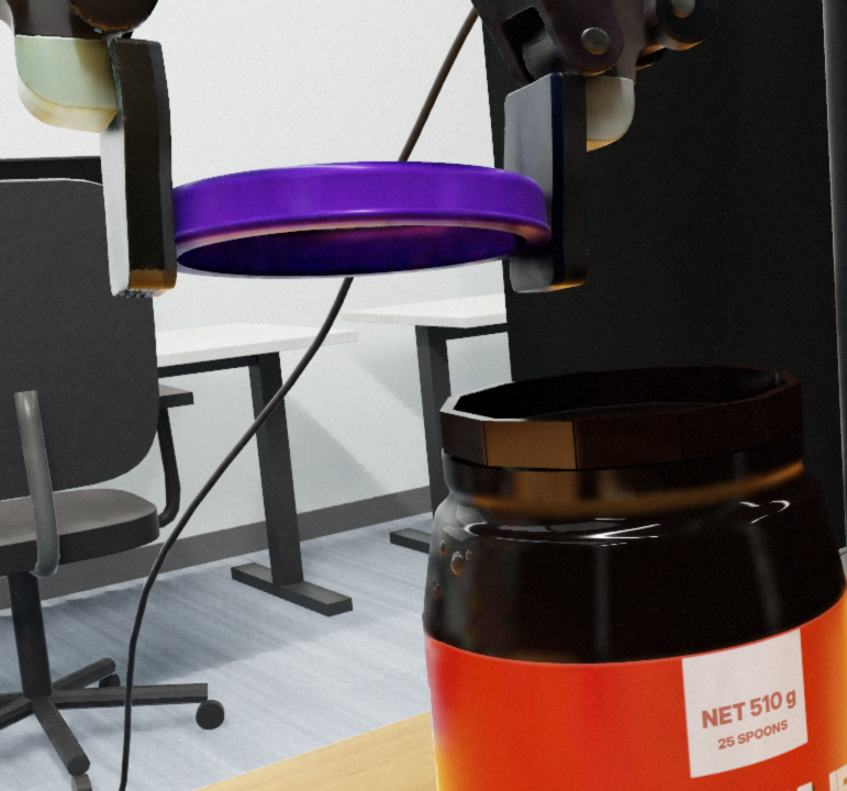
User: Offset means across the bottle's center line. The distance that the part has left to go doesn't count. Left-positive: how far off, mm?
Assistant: 42 mm
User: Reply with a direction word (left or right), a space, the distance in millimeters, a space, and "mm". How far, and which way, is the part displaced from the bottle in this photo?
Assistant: left 42 mm
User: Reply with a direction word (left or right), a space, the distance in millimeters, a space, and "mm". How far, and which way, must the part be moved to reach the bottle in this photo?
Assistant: right 42 mm
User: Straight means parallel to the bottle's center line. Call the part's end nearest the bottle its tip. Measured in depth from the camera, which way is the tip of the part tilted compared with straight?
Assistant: Toward the camera
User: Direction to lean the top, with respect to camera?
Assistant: Toward the camera.
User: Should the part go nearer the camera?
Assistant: Yes
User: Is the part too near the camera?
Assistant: No
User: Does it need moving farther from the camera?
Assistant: No.
